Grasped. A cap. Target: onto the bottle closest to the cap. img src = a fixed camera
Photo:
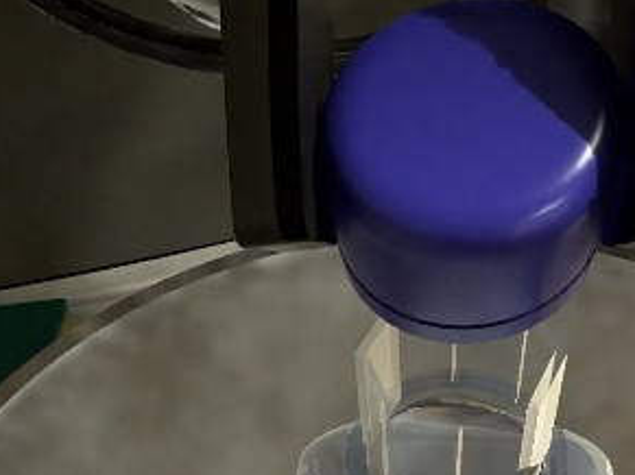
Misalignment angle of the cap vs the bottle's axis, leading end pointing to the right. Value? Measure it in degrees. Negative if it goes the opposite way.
1
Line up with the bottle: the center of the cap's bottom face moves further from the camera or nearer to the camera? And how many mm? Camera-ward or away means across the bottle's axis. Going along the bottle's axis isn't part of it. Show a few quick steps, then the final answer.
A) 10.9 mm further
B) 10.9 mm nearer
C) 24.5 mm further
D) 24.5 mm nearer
Leading end at [465, 227], bottle at [458, 352]
Gap along the axis ≈ 11.0 mm
Pushed straight on, it lands at [462, 296]
Its miss has a component of 56.2 px further from the camera
Scale that way ≈ 5.16 px/mm
Offset = 56.2 / 5.16 = 10.9 mm
Answer: B
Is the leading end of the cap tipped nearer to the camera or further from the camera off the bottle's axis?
Further
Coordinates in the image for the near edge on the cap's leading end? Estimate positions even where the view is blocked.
[460, 344]
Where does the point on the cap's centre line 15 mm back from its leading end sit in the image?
[467, 149]
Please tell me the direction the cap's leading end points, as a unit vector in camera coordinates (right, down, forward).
[0.17, 0.29, 0.94]
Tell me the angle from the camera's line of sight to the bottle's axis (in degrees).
46
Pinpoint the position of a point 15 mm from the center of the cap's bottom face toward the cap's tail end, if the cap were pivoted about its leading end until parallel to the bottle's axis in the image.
[470, 112]
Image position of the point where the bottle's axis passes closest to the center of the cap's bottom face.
[461, 283]
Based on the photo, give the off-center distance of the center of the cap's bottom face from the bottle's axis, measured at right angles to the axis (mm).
10.9
